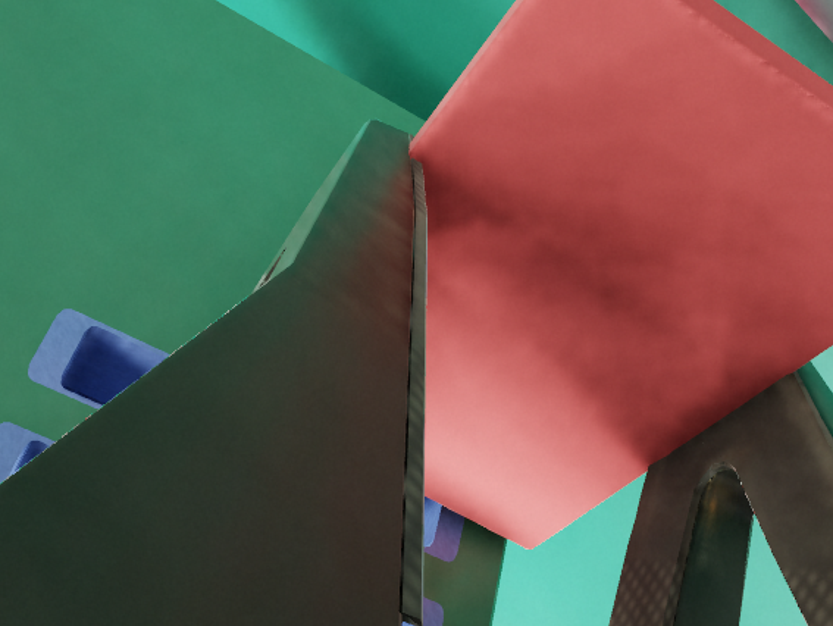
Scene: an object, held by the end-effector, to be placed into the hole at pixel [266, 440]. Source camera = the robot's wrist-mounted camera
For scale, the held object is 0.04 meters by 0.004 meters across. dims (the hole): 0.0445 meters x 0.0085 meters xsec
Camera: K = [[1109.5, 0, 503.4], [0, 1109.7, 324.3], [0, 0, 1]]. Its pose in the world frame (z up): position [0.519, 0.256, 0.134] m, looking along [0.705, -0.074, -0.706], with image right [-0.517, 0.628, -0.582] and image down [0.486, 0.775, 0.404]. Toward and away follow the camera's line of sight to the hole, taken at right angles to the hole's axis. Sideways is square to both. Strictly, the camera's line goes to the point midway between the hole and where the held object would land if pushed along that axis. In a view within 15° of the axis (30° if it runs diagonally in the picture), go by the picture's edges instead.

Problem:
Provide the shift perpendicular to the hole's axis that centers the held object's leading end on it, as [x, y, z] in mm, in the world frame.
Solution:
[0.0, -10.5, 9.9]

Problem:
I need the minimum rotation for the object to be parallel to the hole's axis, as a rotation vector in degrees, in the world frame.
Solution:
[0, 1, -1]

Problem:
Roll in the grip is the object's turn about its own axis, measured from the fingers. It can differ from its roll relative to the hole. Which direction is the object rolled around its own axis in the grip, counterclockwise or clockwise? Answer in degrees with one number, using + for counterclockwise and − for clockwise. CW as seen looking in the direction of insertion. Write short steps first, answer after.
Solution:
Across its leading end, its midline runs from [234, 383] to [533, 539]
Square in the fingers, that would run from [229, 395] to [535, 527]
So it's rolled about 5° clockwise
=> -5

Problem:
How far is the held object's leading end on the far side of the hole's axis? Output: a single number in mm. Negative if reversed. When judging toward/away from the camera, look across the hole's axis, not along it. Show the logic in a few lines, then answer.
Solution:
Leading end at [390, 464], hole at [266, 440]
Gap along the axis ≈ 1.6 mm
Pushed straight in, it lands at [384, 470]
Its miss has a component of 61.4 px to the far side
Scale that way ≈ 7.44 px/mm
Offset = 61.4 / 7.44 = 8.3 mm
=> 8.3

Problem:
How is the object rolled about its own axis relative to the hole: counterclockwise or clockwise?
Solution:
clockwise

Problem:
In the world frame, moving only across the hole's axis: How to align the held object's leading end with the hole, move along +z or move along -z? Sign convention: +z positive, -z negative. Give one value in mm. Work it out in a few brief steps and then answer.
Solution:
Move toward the bottom of the picture ≈ -11.8 mm, along [0.00, 0.99, -0.14]
Move to the far side ≈ -8.3 mm, along [0.00, -0.14, -0.99]
z: -11.8 × -0.14 + -8.3 × -0.99 = 9.9 mm
=> 9.9

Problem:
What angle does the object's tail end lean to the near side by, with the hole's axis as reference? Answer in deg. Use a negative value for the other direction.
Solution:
-1

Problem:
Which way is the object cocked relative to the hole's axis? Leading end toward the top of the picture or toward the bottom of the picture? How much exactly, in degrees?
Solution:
1° down

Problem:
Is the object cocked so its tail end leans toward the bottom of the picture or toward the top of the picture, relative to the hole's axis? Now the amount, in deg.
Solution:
1° up

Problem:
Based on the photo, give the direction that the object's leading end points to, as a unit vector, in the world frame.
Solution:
[1.00, 0.02, 0.01]

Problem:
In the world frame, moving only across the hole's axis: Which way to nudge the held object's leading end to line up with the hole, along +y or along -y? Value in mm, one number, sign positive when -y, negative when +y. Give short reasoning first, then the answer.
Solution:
Move toward the bottom of the picture ≈ -11.8 mm, along [0.00, 0.99, -0.14]
Move to the far side ≈ -8.3 mm, along [0.00, -0.14, -0.99]
y: -11.8 × 0.99 + -8.3 × -0.14 = -10.5 mm
=> 10.5
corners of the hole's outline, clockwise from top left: [89, 322], [446, 487], [431, 549], [56, 385]
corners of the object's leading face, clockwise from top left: [240, 370], [536, 525], [530, 553], [227, 397]
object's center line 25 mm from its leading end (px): [501, 360]
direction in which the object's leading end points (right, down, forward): [-0.51, 0.50, 0.70]
